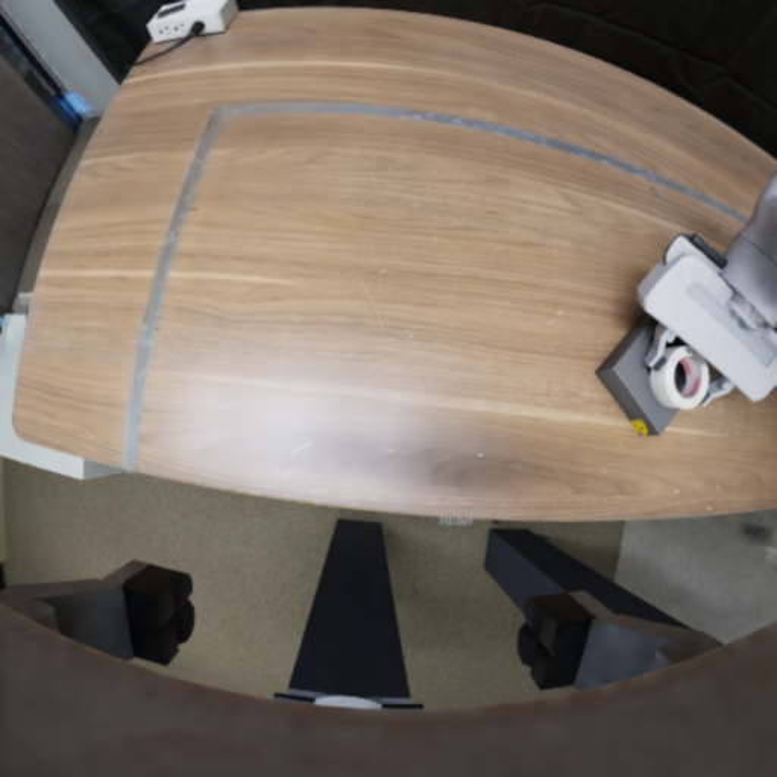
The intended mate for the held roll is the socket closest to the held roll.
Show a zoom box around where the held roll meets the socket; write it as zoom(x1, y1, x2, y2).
zoom(570, 300, 730, 460)
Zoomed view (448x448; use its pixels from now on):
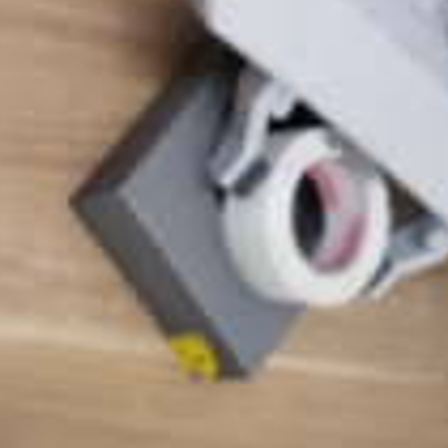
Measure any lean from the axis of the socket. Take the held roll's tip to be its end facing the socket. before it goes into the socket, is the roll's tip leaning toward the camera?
no
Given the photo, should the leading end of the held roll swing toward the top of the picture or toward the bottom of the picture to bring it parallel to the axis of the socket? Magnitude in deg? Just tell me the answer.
5.1° down
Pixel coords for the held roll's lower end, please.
(286, 218)
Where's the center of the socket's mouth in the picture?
(272, 170)
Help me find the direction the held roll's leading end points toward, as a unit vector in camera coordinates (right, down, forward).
[0.02, -0.02, 1.00]
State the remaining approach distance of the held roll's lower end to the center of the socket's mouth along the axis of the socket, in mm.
Hard to tell from this far: roughly 0 to 11 mm. A closer look would settle it.
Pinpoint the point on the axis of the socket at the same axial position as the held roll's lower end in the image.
(279, 169)
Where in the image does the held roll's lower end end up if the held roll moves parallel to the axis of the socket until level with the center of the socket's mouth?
(279, 219)
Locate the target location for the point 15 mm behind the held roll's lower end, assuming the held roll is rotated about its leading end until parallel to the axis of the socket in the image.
(311, 213)
